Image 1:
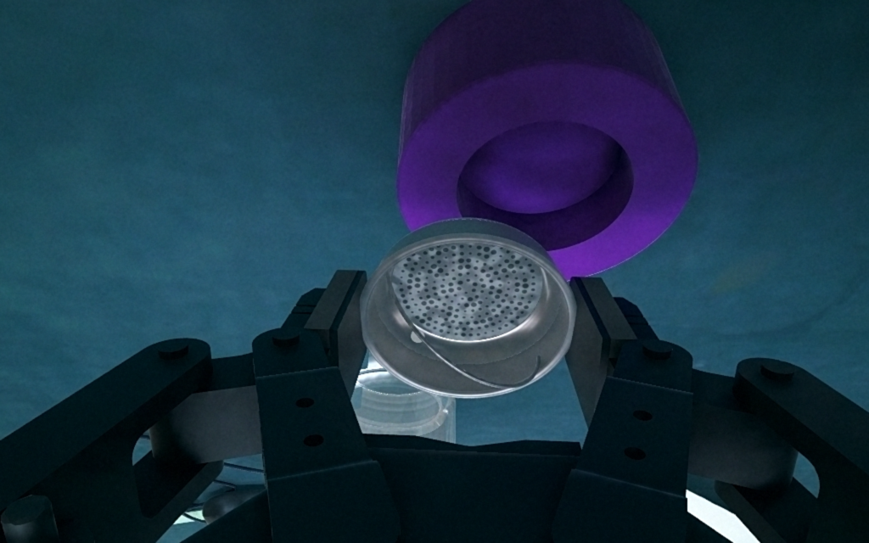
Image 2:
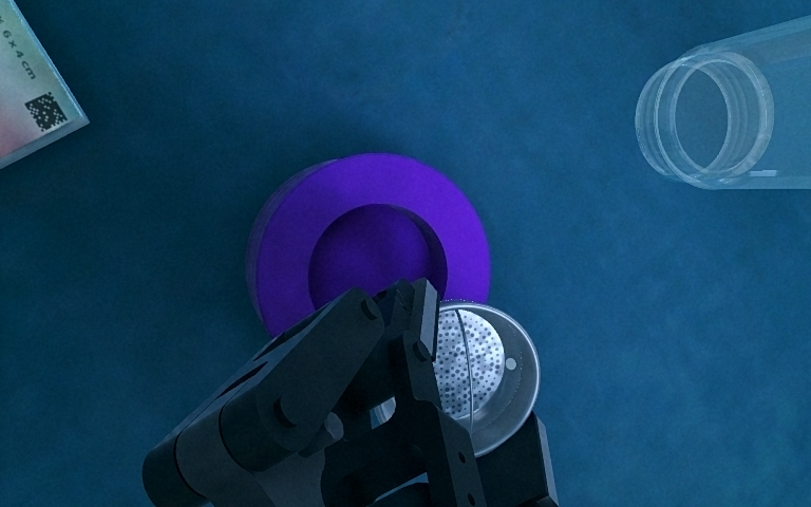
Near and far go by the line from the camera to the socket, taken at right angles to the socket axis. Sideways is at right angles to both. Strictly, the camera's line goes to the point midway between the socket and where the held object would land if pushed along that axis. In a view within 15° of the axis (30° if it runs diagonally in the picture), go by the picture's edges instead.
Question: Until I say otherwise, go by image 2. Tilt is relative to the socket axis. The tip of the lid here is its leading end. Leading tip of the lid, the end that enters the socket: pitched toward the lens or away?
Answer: Away
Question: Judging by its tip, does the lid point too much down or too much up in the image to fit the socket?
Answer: up
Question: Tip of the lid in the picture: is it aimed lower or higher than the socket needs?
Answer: higher
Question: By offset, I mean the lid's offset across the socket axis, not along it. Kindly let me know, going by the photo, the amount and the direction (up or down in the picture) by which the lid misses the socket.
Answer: Down, 15.5 mm
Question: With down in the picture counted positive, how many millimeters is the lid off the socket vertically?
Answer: 15.5 mm
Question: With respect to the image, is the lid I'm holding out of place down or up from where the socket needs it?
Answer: down
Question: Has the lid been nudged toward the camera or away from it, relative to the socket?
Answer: Away from it
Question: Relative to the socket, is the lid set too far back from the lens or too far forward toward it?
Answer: Too far back from the lens, 20.5 mm.
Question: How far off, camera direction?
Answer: 20.5 mm too far from the camera.
